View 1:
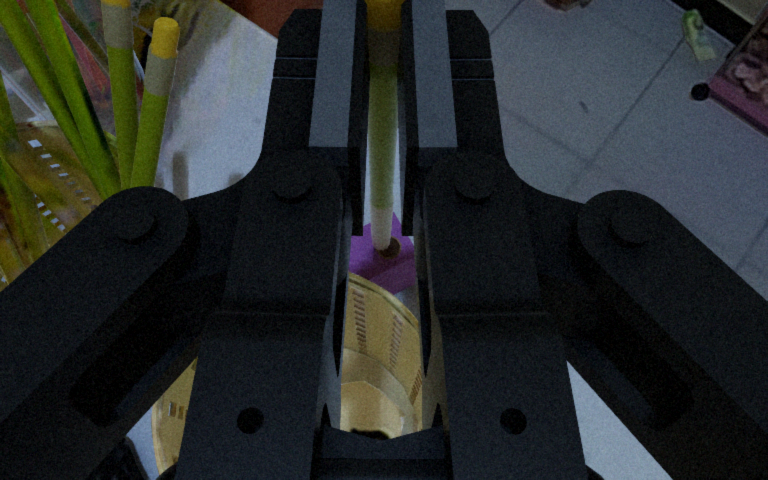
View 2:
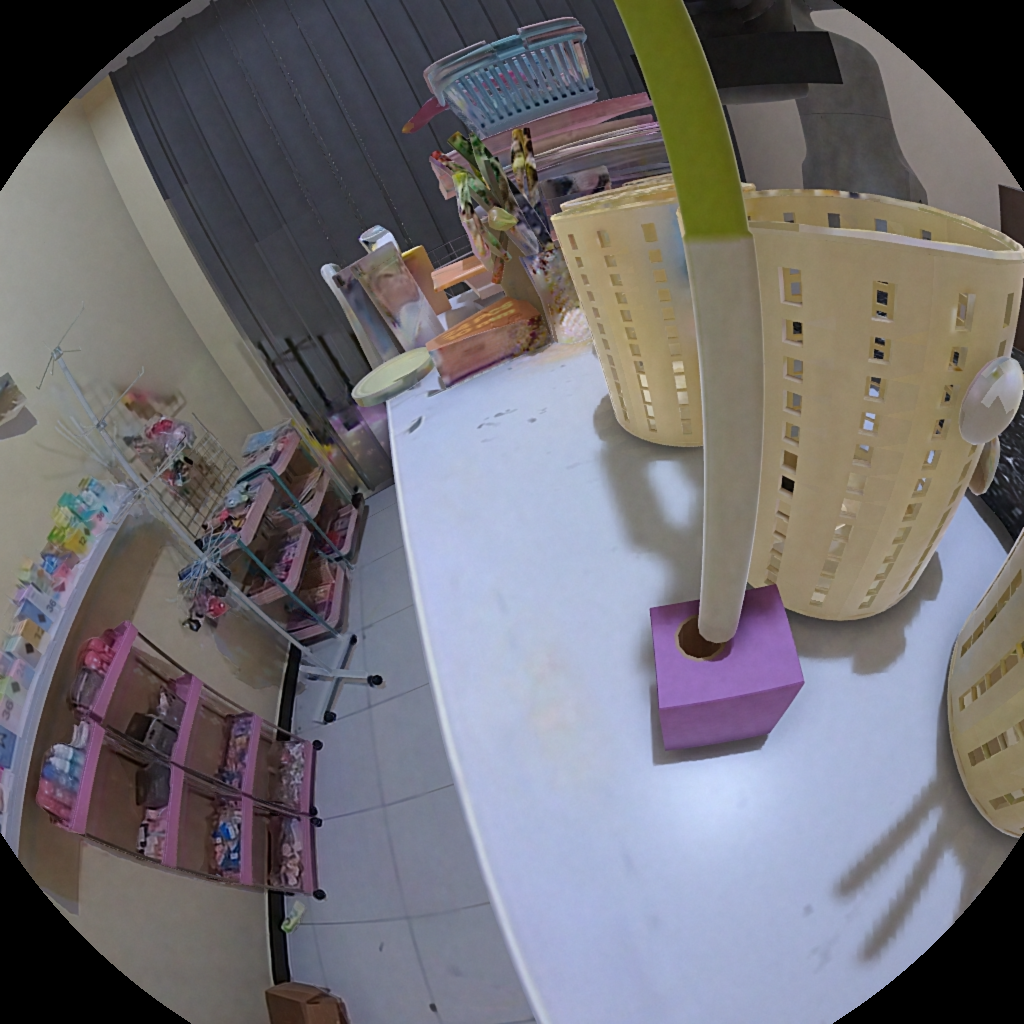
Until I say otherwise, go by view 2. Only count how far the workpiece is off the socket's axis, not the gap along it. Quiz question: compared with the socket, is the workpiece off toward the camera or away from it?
Toward it
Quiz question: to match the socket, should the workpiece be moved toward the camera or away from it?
Away from it
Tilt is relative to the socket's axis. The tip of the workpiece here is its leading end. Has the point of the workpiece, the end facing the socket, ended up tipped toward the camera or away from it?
Toward the camera
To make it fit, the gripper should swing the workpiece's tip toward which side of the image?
Right
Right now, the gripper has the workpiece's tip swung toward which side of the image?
Left
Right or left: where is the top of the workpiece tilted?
right
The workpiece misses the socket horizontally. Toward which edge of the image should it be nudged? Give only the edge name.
left
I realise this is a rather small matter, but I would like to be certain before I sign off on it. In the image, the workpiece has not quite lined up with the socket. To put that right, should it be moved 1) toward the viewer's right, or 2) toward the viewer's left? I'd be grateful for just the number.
2
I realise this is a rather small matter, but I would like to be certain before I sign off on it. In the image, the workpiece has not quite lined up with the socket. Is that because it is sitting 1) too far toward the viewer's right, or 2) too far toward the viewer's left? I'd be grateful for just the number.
1
